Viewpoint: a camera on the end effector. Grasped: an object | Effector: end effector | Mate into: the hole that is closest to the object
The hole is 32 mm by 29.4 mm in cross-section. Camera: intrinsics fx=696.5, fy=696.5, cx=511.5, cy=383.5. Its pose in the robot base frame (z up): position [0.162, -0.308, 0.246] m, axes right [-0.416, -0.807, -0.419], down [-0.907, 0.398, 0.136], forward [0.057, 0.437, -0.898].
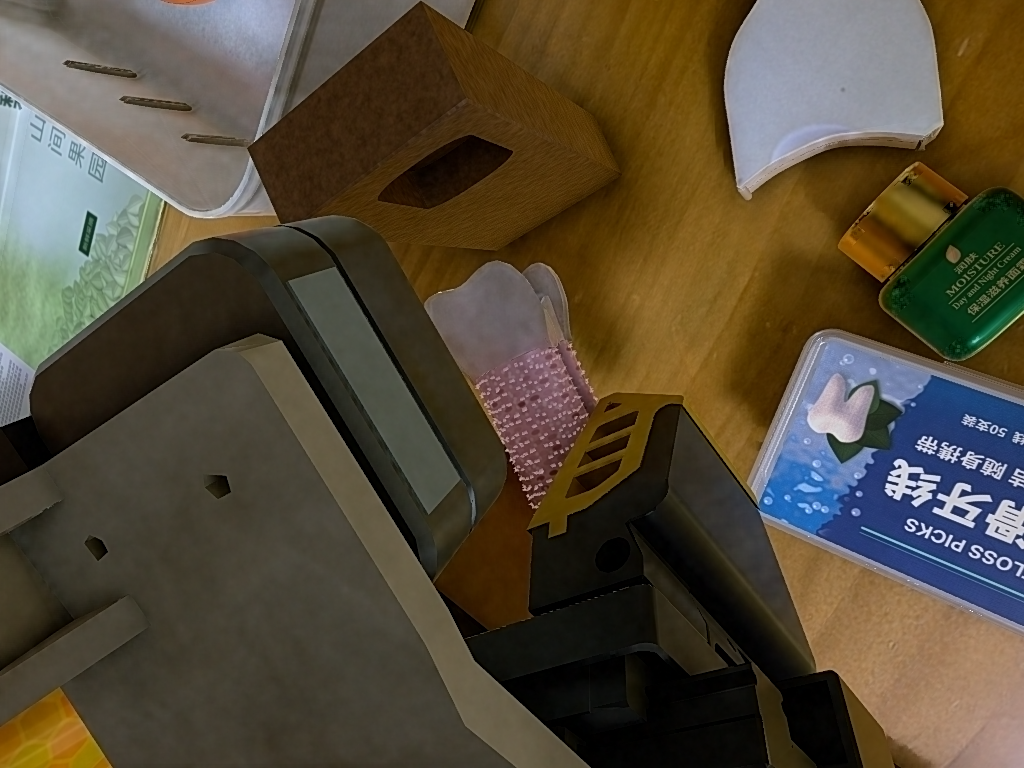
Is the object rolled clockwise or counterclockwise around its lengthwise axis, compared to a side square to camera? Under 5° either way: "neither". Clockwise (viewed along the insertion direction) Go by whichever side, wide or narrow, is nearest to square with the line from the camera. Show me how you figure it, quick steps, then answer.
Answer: Across its leading end, its midline runs from [449, 299] to [521, 257]
Square to the camera, that would run from [443, 298] to [525, 259]
So it's rolled about 23° counterclockwise
Final answer: Counterclockwise

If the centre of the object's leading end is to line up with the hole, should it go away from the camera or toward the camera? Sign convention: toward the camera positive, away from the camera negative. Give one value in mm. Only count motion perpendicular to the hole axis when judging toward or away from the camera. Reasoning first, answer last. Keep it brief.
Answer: Leading end at [484, 279], hole at [447, 175]
Gap along the axis ≈ 27.4 mm
Pushed straight in, it lands at [439, 182]
Its miss has a component of 2.9 px away from the camera
Scale that way ≈ 1.44 px/mm
Offset = 2.9 / 1.44 = 2.0 mm
Final answer: 2.0

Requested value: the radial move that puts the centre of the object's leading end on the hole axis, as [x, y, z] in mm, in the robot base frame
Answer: [0.0, -3.0, 0.8]

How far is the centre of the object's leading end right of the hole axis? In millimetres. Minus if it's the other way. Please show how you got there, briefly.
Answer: Leading end at [484, 279], hole at [447, 175]
Gap along the axis ≈ 27.4 mm
Pushed straight in, it lands at [439, 182]
Its miss has a component of 9.5 px left
Scale that way ≈ 3.96 px/mm
Offset = 9.5 / 3.96 = 2.4 mm
Final answer: -2.4

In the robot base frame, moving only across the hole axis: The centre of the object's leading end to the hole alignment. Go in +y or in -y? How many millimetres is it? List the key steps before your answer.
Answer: Move right ≈ 2.4 mm, along [0.00, -0.91, -0.41]
Move away from the camera ≈ -2.0 mm, along [0.00, 0.41, -0.91]
y: 2.4 × -0.91 + -2.0 × 0.41 = -3.0 mm
Final answer: -y, 3.0 mm

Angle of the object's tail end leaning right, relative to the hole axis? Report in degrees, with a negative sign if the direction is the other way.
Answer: 0

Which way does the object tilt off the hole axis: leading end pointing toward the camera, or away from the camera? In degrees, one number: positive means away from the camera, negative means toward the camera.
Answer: 0

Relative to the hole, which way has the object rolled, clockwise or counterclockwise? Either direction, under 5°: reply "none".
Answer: none

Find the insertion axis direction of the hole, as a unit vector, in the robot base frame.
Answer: [1.00, 0.00, 0.00]

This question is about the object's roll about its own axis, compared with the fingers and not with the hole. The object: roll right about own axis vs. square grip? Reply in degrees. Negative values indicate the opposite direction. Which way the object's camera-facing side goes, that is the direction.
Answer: 1

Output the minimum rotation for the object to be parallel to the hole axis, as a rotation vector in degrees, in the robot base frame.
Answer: [0, 1, 0]

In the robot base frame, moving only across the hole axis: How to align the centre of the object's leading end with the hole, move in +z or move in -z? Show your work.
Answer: Move right ≈ 2.4 mm, along [0.00, -0.91, -0.41]
Move away from the camera ≈ -2.0 mm, along [0.00, 0.41, -0.91]
z: 2.4 × -0.41 + -2.0 × -0.91 = 0.8 mm
Final answer: +z

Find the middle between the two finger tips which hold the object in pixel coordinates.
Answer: [567, 428]

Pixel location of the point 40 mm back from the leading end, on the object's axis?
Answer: [551, 423]

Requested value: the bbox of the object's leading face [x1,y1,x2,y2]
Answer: [417, 255, 544, 301]

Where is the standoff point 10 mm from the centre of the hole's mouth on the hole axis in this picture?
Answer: [463, 211]

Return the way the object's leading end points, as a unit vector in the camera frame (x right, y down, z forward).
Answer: [-0.42, -0.91, 0.05]

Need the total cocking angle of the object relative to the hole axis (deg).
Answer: 1°

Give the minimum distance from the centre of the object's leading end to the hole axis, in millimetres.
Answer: 3.1 mm
